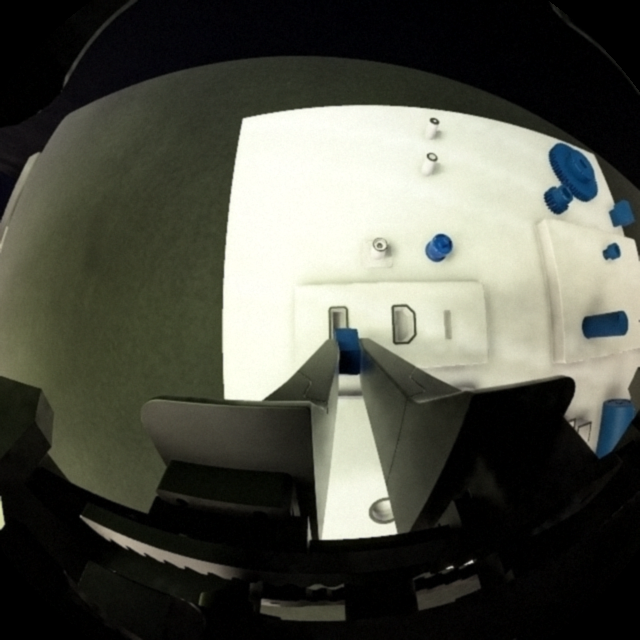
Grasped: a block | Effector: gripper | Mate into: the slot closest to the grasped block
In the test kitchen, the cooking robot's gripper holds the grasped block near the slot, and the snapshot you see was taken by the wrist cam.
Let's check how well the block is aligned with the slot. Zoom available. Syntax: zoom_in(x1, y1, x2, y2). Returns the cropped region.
zoom_in(250, 280, 390, 420)
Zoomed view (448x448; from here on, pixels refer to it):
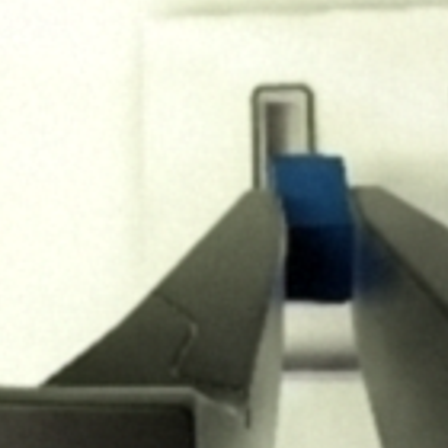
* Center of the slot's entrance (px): [283, 149]
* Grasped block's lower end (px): [301, 213]
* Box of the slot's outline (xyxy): [260, 93, 307, 206]
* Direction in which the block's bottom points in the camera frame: [0.02, -0.14, 0.99]
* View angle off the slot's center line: 4 degrees
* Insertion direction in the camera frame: [0.09, 0.09, 0.99]

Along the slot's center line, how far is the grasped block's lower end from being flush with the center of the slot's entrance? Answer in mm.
Hard to tell from nearly end-on: about 18 to 35 mm. A look from the side would help.
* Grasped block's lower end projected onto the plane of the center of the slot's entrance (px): [302, 212]

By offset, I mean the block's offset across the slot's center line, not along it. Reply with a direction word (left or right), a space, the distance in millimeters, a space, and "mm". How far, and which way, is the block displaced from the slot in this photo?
right 3 mm

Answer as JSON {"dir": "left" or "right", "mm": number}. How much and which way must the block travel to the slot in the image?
{"dir": "left", "mm": 3}

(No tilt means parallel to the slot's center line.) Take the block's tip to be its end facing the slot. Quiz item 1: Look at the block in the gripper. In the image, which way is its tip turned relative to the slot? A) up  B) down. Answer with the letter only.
A

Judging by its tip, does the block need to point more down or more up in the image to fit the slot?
down

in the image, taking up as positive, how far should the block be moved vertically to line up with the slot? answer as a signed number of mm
+11 mm

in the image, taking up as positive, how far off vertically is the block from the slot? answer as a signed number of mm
-11 mm
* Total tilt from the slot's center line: 14 degrees
